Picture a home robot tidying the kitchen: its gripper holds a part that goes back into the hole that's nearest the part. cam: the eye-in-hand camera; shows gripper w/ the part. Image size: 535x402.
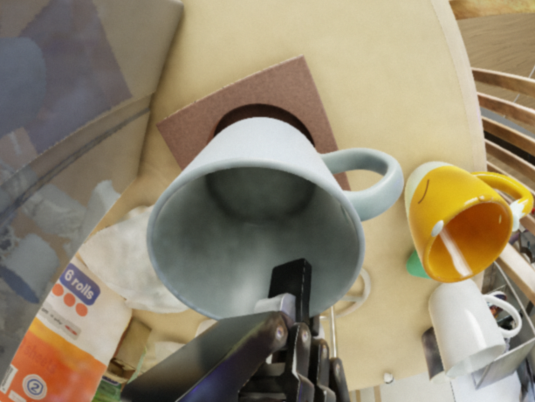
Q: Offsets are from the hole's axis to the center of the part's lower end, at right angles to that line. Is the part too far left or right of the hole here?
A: right
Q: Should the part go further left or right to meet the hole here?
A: left
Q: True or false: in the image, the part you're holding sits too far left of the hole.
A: False
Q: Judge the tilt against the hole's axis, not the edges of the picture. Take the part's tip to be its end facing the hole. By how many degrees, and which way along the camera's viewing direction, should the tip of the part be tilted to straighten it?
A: 3° toward the camera
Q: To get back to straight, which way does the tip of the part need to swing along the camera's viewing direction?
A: Toward the camera
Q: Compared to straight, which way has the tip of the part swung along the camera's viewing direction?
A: Away from the camera
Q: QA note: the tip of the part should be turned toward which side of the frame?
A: Right
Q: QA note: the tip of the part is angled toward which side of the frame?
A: Left
